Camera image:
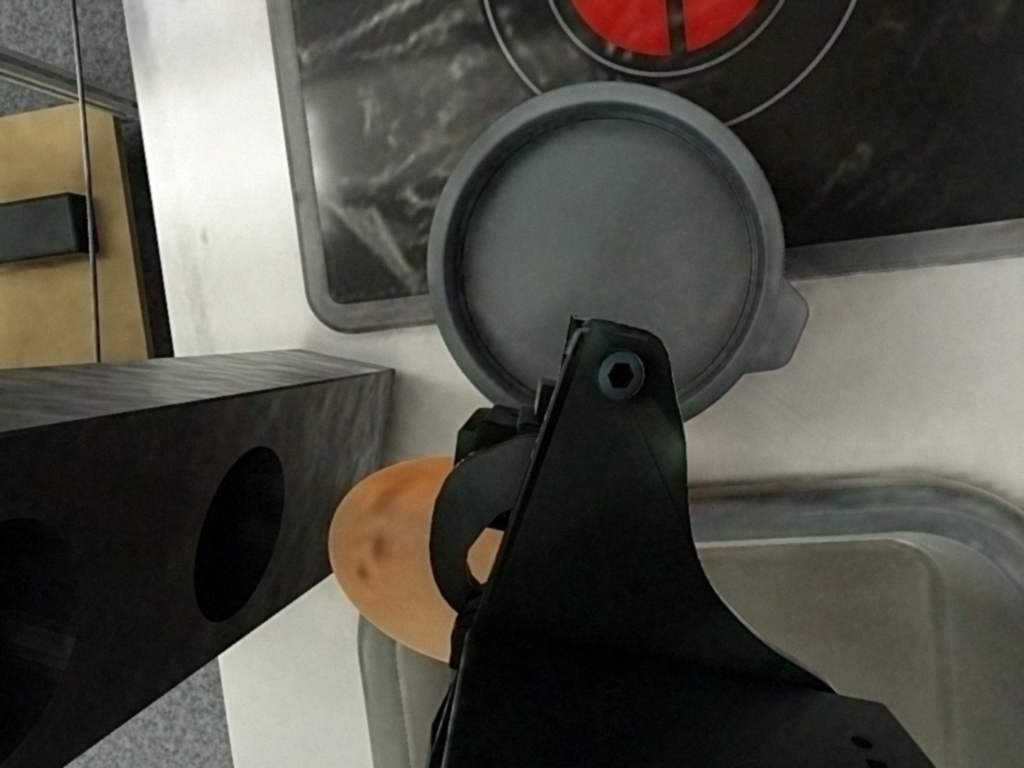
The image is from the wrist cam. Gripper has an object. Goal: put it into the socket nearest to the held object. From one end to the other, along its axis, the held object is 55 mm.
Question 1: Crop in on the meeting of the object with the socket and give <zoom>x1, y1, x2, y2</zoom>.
<zoom>40, 238, 570, 768</zoom>
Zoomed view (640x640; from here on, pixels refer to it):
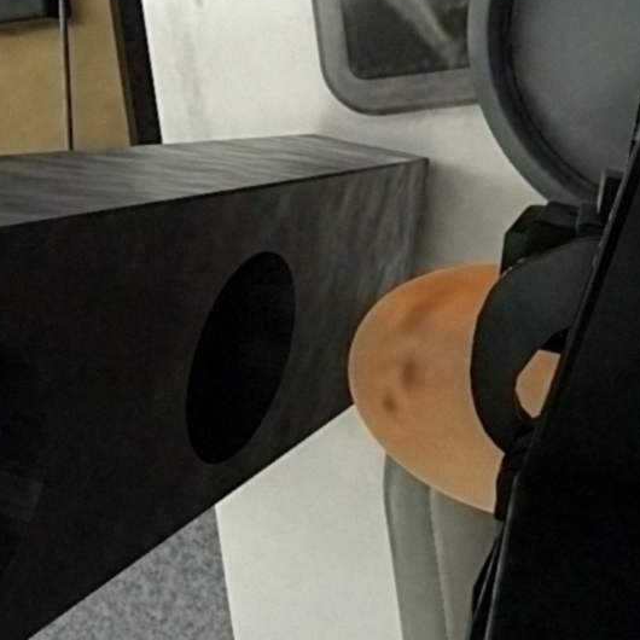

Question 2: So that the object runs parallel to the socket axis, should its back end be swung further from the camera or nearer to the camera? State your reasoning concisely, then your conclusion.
If it were straight, the object would be seen about 70° from end-on
It's seen about 76° from end-on
Its back end leans 76 - 70 = 6° further from the camera, so its leading end points nearer to the camera
Answer: Nearer

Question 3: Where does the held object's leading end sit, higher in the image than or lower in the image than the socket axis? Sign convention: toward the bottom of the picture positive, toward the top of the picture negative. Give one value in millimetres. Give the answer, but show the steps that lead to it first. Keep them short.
Leading end at (354, 345), socket at (245, 356)
Gap along the axis ≈ 16.5 mm
Pushed straight in, it lands at (256, 320)
Its miss has a component of 37.2 px toward the top of the picture
Scale that way ≈ 6.6 px/mm
Offset = 37.2 / 6.6 = 5.6 mm
Answer: -5.6
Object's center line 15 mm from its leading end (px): (447, 369)
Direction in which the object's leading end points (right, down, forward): [-0.97, -0.24, 0.08]
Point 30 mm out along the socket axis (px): (426, 402)
